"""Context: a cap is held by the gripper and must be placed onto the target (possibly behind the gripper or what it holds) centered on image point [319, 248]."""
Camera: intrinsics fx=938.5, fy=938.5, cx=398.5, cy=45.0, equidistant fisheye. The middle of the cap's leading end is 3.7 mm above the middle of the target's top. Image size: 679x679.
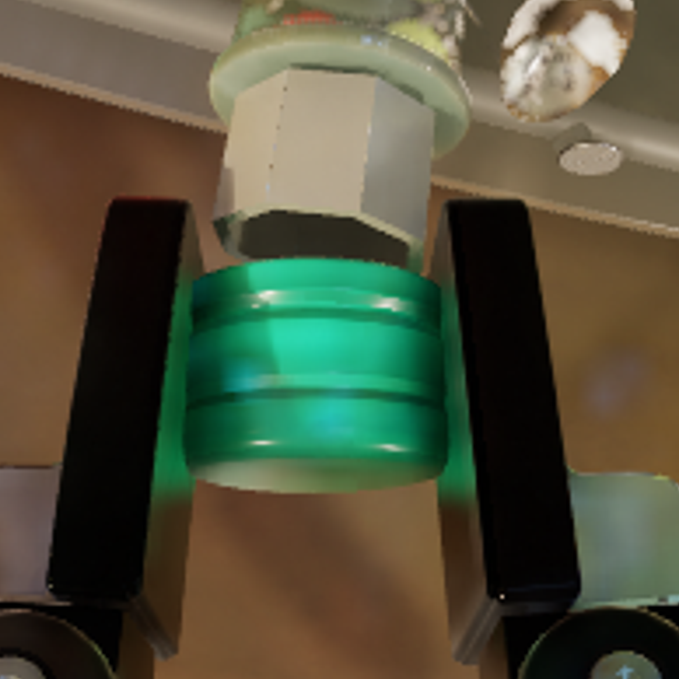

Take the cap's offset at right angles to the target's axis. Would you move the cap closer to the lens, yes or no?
Yes

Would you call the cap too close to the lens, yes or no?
No

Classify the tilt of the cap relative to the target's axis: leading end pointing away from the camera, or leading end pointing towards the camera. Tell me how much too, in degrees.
1° away

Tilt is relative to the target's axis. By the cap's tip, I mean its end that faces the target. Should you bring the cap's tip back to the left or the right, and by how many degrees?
The right, 7°

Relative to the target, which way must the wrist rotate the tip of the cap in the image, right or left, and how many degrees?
Right, 7 degrees

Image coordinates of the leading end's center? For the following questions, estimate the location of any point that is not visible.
(314, 304)

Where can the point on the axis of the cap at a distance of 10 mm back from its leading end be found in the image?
(314, 406)

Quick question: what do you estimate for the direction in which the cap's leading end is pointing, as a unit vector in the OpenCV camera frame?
[-0.04, -0.82, 0.57]

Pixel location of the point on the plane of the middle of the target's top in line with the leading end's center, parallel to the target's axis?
(318, 268)
